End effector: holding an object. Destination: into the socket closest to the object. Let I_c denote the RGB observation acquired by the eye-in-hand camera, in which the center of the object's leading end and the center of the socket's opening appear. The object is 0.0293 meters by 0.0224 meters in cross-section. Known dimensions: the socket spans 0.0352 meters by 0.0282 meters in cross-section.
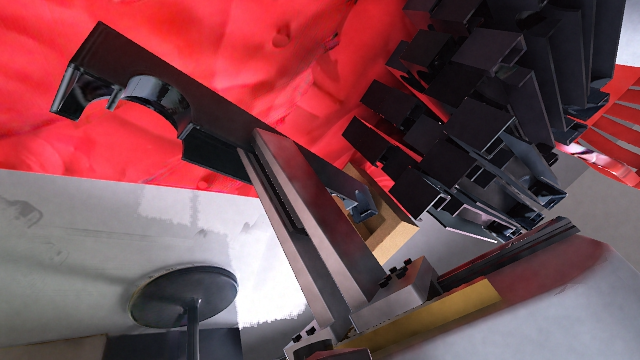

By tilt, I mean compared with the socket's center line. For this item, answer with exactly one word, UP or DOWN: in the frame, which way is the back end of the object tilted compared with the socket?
UP
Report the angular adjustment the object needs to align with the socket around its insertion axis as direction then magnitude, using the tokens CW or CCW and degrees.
CCW 17
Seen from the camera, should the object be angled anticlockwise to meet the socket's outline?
Yes
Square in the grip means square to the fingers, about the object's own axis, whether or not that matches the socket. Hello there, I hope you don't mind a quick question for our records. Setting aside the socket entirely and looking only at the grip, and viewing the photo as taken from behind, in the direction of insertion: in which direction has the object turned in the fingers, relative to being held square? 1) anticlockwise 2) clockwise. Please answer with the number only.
2
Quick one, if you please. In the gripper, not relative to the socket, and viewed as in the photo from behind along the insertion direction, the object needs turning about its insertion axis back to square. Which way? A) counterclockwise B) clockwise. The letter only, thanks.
A
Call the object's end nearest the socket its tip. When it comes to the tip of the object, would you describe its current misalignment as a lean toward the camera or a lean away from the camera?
Away
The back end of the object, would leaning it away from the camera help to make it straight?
Yes
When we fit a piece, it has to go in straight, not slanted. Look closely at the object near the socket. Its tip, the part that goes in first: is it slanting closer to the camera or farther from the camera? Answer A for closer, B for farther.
B
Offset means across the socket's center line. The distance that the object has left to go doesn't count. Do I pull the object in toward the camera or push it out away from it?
Pull it in toward the camera, 4.9 mm.
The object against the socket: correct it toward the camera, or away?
toward the camera
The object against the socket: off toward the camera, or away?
away
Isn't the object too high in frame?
Yes
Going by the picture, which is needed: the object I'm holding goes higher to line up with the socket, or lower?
lower
